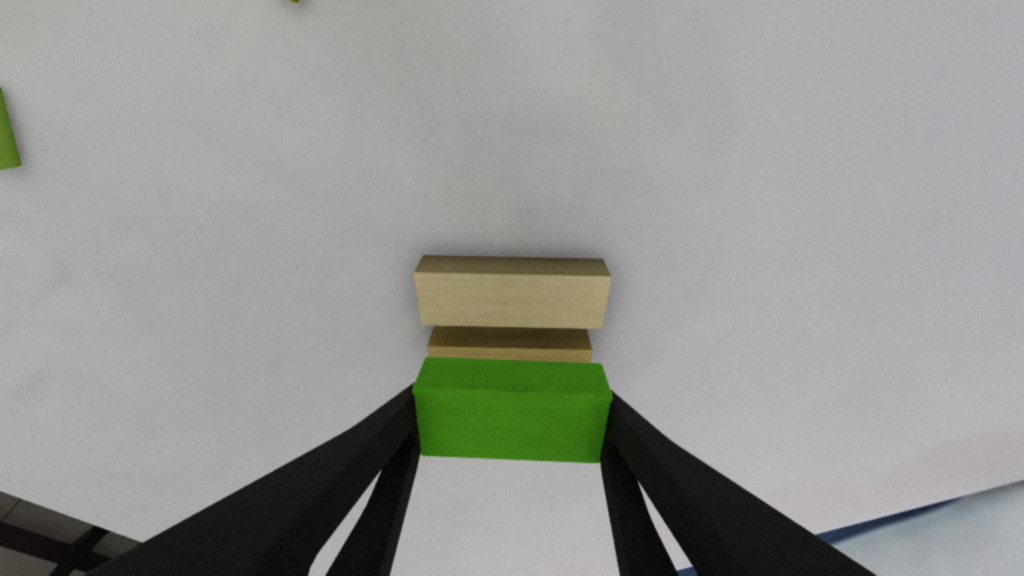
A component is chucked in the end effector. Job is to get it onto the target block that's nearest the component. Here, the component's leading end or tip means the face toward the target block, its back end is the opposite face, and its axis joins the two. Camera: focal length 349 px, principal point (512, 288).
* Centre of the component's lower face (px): (512, 393)
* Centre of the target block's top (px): (511, 302)
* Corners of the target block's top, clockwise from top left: (412, 271), (612, 276), (602, 329), (420, 325)
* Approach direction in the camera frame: [0.02, -0.52, 0.85]
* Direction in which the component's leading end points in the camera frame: [0.03, -0.43, 0.90]
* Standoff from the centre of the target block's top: 3.02 cm
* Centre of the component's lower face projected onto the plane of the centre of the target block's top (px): (513, 335)
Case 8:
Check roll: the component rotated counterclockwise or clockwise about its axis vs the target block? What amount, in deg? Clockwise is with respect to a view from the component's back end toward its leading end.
0°
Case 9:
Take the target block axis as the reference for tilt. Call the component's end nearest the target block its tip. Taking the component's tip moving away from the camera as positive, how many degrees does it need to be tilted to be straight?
-6°
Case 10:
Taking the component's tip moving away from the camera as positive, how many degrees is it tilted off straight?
6°
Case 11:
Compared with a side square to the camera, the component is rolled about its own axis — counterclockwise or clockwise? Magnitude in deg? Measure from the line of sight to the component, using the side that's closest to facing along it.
0°
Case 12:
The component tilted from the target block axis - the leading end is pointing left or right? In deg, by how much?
Right, 1°
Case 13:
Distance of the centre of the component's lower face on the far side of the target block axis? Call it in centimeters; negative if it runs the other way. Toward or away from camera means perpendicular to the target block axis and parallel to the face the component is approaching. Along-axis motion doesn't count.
1.61
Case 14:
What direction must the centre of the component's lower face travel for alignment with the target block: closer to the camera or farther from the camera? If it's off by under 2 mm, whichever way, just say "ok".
Closer
